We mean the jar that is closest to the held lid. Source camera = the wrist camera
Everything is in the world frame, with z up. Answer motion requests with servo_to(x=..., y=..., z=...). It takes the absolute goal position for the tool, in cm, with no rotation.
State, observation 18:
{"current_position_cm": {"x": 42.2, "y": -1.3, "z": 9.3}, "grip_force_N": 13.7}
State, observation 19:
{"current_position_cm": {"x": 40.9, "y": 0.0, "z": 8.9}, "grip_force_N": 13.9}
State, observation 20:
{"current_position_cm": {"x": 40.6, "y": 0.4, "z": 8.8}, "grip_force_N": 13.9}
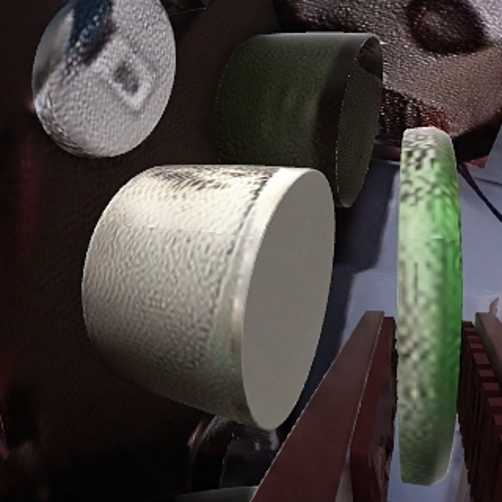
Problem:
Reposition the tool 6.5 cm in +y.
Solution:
servo_to(x=40.6, y=6.9, z=8.8)
